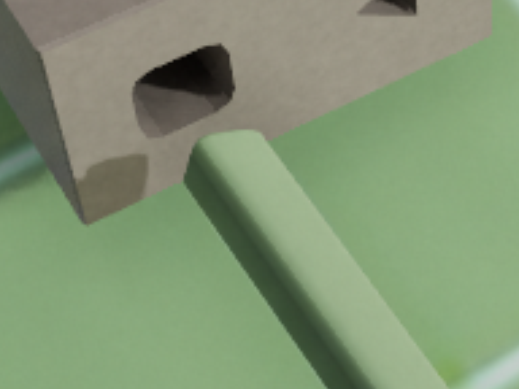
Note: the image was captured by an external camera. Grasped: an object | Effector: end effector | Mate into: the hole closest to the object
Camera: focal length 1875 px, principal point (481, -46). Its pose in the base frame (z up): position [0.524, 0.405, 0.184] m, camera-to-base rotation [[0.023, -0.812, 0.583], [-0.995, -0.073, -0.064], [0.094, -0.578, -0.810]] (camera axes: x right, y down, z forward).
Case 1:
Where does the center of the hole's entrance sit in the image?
(184, 91)

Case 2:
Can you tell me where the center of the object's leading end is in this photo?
(217, 152)

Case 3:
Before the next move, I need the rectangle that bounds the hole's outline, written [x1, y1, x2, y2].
[132, 43, 233, 139]

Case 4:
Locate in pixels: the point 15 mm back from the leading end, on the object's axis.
(301, 270)

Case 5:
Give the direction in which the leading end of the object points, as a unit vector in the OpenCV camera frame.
[-0.54, -0.56, 0.63]

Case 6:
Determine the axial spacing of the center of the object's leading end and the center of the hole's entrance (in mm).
8

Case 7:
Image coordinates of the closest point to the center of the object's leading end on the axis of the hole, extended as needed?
(224, 148)

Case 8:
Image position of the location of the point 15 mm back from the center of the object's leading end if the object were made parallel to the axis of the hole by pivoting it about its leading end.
(301, 272)

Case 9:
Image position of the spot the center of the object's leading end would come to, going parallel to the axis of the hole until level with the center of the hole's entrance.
(177, 96)

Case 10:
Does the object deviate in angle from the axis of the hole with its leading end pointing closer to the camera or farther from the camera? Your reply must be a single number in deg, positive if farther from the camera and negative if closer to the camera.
1

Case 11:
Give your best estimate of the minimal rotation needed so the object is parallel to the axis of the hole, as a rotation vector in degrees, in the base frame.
[0, -1, 0]

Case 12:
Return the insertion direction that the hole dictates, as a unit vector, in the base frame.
[0.81, 0.53, -0.23]

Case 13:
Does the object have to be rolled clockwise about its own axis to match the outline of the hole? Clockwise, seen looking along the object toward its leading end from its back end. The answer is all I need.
No

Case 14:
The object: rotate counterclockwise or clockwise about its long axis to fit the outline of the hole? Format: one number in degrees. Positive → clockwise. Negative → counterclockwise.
-23
